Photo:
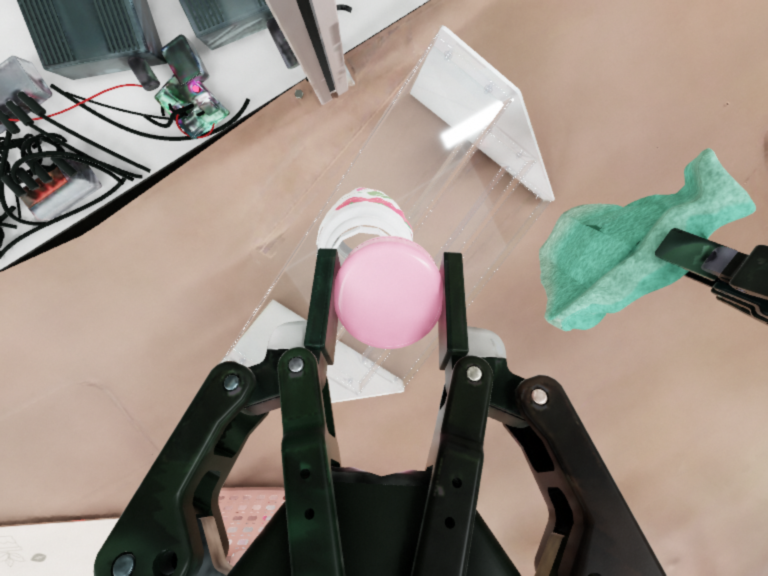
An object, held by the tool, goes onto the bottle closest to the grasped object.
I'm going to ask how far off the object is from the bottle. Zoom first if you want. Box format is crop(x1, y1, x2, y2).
crop(270, 120, 480, 330)
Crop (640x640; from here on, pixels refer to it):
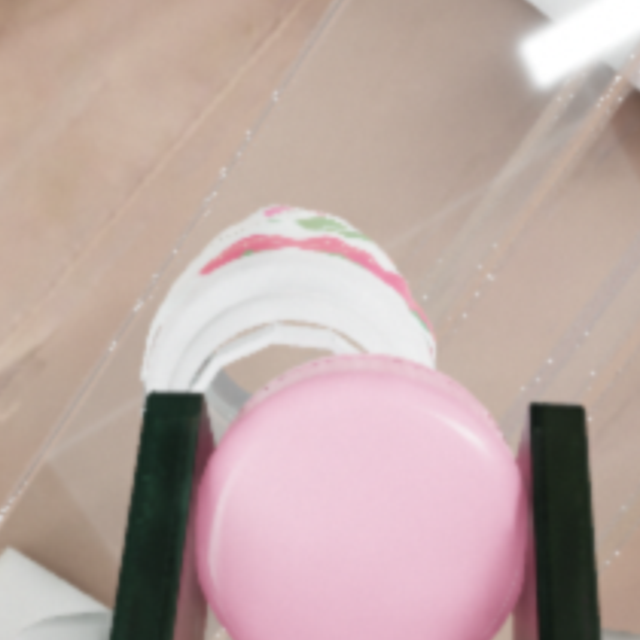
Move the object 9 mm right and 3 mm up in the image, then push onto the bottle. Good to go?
Not yet. That move goes the wrong way. Tilt the object's tail end 4° right, pivoting on its leading end. Move the object 9 mm left and 3 mm up in the image. Then guide it straight on.
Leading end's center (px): (363, 509)
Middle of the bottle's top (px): (291, 449)
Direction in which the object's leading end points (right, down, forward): [0.03, -0.26, 0.97]
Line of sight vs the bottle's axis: 12°
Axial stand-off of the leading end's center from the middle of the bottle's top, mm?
Can't tell exactly from nearly end-on: about 14 to 32 mm. A side view would help.
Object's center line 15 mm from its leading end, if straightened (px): (370, 542)
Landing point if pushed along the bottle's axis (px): (353, 465)
